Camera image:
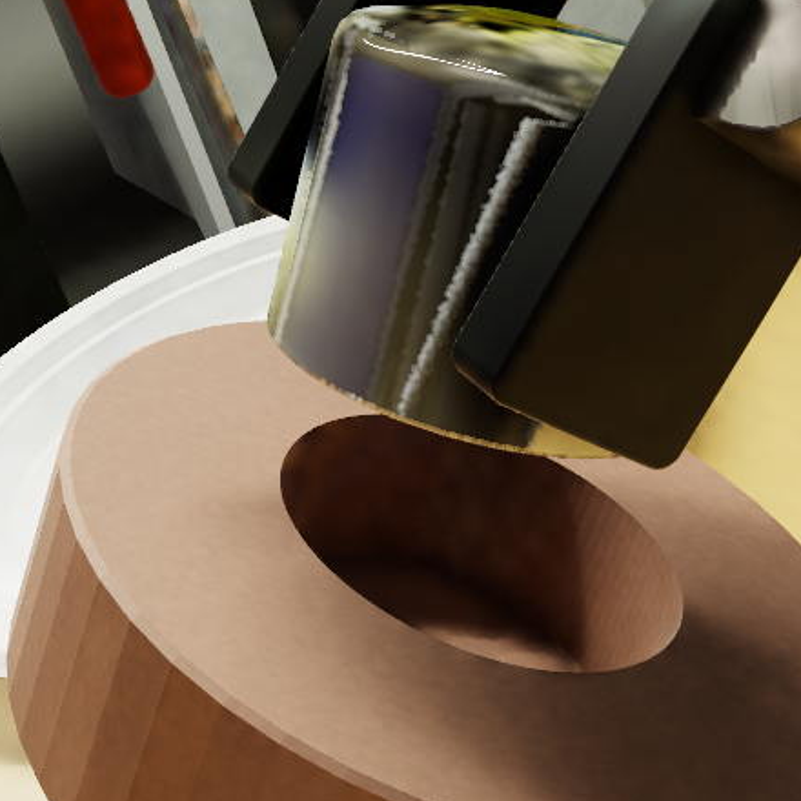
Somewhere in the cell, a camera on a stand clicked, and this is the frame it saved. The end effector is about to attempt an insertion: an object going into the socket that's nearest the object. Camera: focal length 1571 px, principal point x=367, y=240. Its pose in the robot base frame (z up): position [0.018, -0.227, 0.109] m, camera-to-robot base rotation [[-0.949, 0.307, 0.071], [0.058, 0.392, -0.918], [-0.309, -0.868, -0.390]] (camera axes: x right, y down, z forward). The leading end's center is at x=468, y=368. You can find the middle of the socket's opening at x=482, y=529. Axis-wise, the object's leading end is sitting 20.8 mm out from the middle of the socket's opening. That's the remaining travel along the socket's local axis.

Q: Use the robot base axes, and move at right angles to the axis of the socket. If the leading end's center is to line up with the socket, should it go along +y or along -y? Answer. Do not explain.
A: -y
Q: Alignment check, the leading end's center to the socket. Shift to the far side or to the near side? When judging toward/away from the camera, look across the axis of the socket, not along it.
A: Far side
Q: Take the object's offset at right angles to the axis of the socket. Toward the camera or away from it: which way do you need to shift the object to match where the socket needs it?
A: Away
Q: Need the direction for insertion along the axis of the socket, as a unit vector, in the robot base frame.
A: [0.58, 0.00, -0.81]
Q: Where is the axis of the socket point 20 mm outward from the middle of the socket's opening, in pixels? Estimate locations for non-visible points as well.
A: x=548, y=364
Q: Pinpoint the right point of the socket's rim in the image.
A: x=683, y=611
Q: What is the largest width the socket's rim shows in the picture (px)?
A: 428 px
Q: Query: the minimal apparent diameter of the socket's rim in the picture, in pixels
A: 211 px
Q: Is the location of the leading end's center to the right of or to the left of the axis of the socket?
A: Left
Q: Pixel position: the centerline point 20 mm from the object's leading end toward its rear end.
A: x=523, y=164
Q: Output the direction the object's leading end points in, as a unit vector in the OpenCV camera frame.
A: [-0.23, 0.94, 0.25]
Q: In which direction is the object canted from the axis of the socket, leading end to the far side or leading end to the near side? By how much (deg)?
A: Near side, 6°
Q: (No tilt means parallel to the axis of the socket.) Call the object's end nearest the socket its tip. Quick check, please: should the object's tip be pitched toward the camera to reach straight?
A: No
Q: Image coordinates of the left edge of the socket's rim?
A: x=288, y=450
